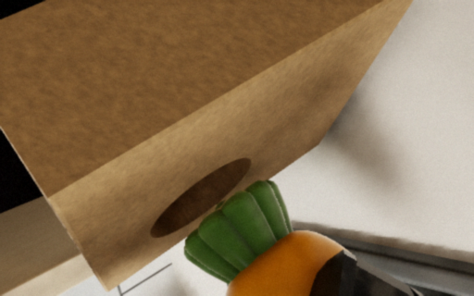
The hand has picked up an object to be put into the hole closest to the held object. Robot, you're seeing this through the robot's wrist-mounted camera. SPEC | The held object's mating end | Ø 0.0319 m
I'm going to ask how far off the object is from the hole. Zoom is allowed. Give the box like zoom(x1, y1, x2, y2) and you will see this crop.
zoom(120, 66, 350, 296)
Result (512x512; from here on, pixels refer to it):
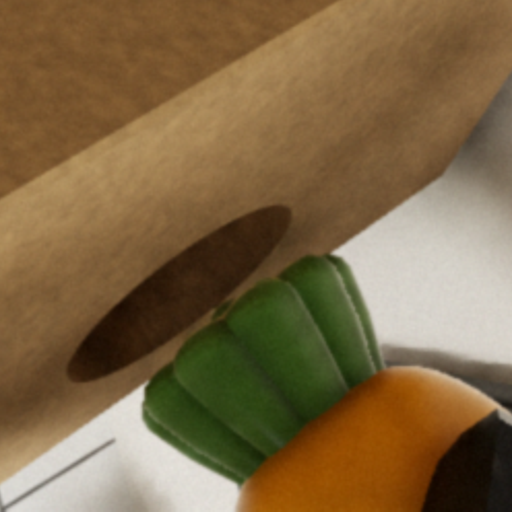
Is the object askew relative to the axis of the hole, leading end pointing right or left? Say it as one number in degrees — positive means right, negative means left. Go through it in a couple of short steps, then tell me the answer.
Leading end at (219, 309)
20 mm back along its center line: (322, 438)
If it were straight, that would be at (320, 439)
The difference has a component of 2.2 px right
At about 8.47 px/mm, that's 2.2 / 8.47 = 0.3 mm
Its rear end leans asin(0.3 / 20) = 1° that way, so its leading end points left
=> -1
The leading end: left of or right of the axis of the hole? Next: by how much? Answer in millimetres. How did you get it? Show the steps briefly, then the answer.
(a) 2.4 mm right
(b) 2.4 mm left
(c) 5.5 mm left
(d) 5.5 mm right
Leading end at (219, 309), hole at (183, 295)
Gap along the axis ≈ 2.7 mm
Pushed straight in, it lands at (206, 292)
Its miss has a component of 20.1 px right
Scale that way ≈ 8.29 px/mm
Offset = 20.1 / 8.29 = 2.4 mm
=> a
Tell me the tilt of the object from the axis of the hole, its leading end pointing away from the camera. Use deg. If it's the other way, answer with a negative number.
-1
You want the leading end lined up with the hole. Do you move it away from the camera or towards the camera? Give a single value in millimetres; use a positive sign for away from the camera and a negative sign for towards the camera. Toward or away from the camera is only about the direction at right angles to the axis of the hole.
-6.1
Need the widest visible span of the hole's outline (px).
278 px
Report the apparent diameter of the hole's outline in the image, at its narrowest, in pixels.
65 px
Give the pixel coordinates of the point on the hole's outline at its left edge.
(71, 381)
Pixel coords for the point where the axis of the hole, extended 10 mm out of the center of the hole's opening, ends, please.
(234, 362)
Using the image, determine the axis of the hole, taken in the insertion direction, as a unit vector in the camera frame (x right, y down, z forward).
[-0.61, -0.75, 0.27]
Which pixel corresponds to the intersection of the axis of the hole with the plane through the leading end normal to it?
(196, 313)
